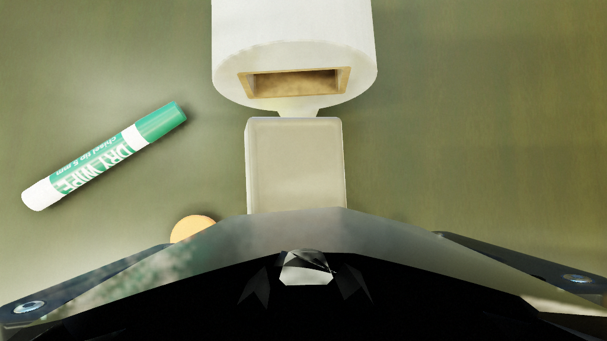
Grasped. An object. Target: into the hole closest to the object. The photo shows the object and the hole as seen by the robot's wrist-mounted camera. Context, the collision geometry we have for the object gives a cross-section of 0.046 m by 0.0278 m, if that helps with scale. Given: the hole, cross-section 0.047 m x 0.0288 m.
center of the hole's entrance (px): (295, 84)
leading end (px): (290, 122)
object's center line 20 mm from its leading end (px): (292, 161)
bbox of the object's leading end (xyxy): [244, 116, 341, 128]
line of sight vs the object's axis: 78°
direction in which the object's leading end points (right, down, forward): [-0.05, -1.00, 0.07]
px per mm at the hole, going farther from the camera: 0.8
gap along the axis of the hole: 20 mm
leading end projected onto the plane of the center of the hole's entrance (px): (288, 86)
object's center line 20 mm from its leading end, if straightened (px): (292, 160)
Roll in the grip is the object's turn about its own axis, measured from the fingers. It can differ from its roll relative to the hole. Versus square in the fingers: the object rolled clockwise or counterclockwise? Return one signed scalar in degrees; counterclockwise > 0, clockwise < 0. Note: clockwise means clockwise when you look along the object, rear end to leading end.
-13
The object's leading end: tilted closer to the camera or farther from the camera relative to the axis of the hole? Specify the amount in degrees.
6° closer
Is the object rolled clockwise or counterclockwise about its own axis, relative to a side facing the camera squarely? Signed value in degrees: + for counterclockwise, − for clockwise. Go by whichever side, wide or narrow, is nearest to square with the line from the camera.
-12
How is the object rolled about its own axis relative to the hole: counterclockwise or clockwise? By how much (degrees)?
14° clockwise
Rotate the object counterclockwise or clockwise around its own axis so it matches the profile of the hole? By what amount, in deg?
14° counterclockwise
